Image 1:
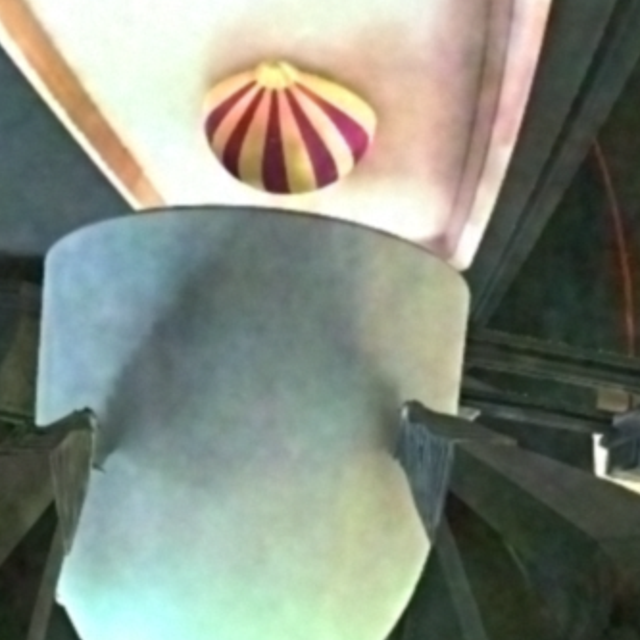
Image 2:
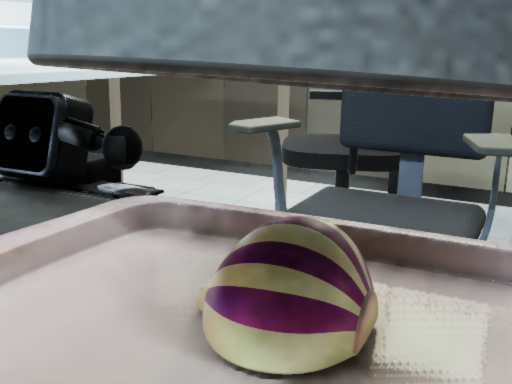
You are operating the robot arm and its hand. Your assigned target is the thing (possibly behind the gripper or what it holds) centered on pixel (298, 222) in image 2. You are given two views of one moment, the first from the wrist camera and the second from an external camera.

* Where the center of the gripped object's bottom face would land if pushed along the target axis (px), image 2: (291, 221)
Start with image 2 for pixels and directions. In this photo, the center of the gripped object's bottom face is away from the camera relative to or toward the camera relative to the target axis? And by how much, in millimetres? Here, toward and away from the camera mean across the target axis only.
Away, 1 mm
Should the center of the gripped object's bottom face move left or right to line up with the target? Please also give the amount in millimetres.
Right, 2 mm
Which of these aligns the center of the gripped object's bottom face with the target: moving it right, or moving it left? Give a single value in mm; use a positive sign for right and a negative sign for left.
2
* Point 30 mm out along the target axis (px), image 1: (260, 273)
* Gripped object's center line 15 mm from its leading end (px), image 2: (301, 25)
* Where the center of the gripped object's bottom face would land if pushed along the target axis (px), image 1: (275, 183)
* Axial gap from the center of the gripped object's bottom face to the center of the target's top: 35 mm
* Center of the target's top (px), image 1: (276, 185)
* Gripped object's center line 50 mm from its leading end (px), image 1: (242, 454)
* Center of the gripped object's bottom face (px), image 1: (256, 286)
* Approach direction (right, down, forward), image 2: [-0.02, 0.97, 0.24]
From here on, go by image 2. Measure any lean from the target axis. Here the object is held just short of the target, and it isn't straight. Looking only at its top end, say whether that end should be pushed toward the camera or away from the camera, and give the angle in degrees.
Toward the camera, 4°
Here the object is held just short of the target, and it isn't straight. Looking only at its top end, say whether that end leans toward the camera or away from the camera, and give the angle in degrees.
Away from the camera, 4°
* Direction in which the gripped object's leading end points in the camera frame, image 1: [0.09, -0.99, 0.09]
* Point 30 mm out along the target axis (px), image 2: (302, 107)
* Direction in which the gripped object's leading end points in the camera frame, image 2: [-0.07, 0.98, 0.17]
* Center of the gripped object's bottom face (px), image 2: (296, 87)
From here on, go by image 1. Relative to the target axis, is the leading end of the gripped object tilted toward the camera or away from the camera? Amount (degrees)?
0°
